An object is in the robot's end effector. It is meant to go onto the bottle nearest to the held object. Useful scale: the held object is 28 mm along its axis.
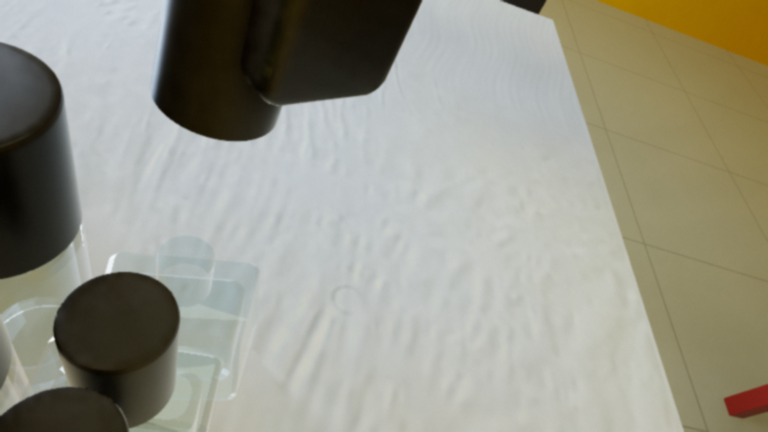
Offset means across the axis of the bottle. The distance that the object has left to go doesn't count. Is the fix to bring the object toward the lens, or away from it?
Away from the lens, 3.8 mm.
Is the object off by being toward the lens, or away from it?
Toward the lens, 3.8 mm.
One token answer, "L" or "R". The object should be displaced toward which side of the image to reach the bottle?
L
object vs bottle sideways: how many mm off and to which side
2.9 mm, right
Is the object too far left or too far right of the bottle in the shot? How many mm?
Right, 2.9 mm
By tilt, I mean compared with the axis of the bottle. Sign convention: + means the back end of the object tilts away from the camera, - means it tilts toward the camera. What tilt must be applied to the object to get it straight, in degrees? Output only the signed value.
-3
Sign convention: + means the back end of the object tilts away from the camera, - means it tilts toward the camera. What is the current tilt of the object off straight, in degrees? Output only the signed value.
+3
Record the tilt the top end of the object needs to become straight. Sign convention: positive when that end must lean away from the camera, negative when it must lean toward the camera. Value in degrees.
-3°
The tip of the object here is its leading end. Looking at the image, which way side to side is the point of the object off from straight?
Left
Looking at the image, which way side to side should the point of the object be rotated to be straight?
Right
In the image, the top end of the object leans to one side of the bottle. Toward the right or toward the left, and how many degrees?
Toward the right, 6°
